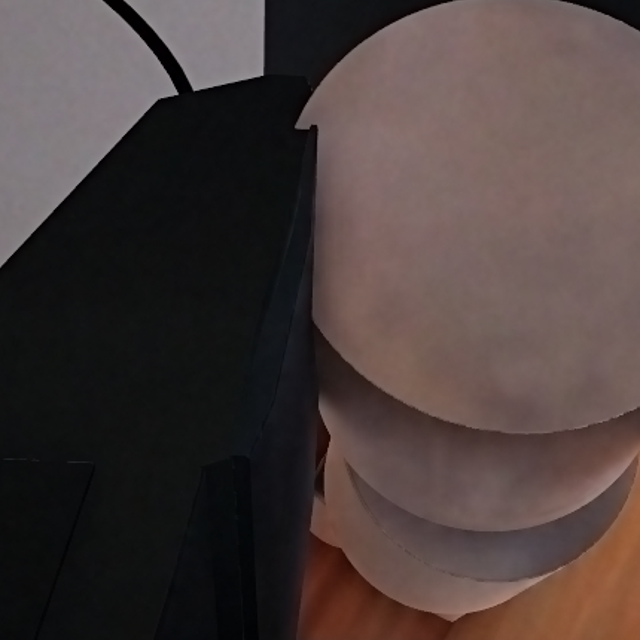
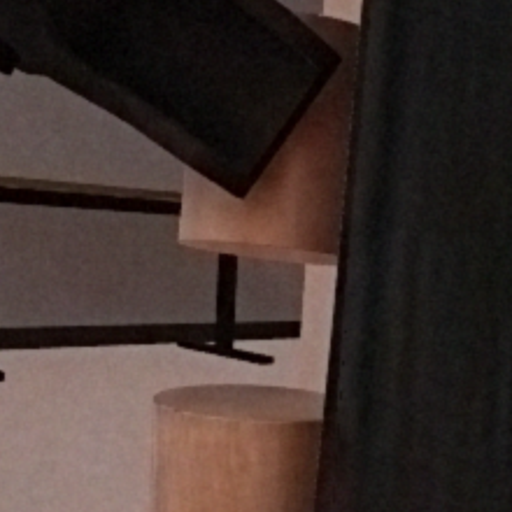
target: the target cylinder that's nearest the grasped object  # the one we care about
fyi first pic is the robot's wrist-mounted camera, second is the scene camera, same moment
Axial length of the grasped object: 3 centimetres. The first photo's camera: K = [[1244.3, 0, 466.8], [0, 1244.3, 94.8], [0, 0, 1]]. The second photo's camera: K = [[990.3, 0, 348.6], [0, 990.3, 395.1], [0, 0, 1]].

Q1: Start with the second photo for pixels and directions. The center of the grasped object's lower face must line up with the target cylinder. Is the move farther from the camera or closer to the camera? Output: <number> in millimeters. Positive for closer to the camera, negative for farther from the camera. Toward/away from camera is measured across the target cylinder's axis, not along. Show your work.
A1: The second photo: lower end at (278, 254), target cylinder at (256, 400)
The first photo: lower end at (487, 347), target cylinder at (493, 420)
Let g be the gap along the axis, d the offset away from the second photo's camera, and s the offset to the right in the second photo
s ≈ 2.1 mm
In the second photo it looks 21.1 mm out along the axis: 0.98 g + 0.17 d = 21.1
In the first photo it looks 4.3 mm out along the axis: 0.28 g - 0.77 d + 0.57 s = 4.3
Solving: g = 20.9 mm, d = 3.6 mm
Answer: +3.6
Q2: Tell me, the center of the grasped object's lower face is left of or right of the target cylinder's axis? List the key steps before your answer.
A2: Lower end at (278, 254), target cylinder at (256, 400)
Gap along the axis ≈ 20.8 mm
Pushed straight on, it lands at (270, 397)
Its miss has a component of 14.3 px right
Scale that way ≈ 6.91 px/mm
Offset = 14.3 / 6.91 = 2.1 mm
Answer: right
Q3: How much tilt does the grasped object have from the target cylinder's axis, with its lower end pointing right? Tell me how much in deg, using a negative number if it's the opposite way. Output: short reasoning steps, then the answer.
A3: Lower end at (278, 254)
10 mm back along its center line: (285, 184)
If it were straight, that would be at (282, 183)
The difference has a component of 3.7 px right
At about 7.04 px/mm, that's 3.7 / 7.04 = 0.5 mm
Its rear end leans asin(0.5 / 10) = 3° that way, so its lower end points left
Answer: -3
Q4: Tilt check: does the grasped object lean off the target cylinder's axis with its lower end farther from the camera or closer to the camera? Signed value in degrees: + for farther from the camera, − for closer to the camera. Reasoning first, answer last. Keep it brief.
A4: If it were straight, the grasped object would be seen about 88° from end-on
It's seen about 94° from end-on
Its rear end leans 94 - 88 = 6° farther from the camera, so its lower end points closer to the camera
Answer: -6
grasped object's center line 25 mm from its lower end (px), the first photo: (512, 225)
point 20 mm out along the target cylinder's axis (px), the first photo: (534, 363)
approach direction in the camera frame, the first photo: [-0.15, 0.46, 0.87]
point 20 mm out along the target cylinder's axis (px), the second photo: (263, 260)
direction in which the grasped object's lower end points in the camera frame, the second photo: [-0.11, 0.99, 0.06]
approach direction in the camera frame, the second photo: [-0.07, 0.98, 0.16]
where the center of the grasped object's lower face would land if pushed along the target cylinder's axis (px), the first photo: (451, 408)
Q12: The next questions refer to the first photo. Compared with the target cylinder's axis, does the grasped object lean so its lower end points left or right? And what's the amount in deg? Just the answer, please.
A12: right, 6 deg
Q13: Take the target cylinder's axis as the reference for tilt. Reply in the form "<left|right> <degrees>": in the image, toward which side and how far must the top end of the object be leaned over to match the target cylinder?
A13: right 6
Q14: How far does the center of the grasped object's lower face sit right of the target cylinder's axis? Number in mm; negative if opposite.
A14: -4.0
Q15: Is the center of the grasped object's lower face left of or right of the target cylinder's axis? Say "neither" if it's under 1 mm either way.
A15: left
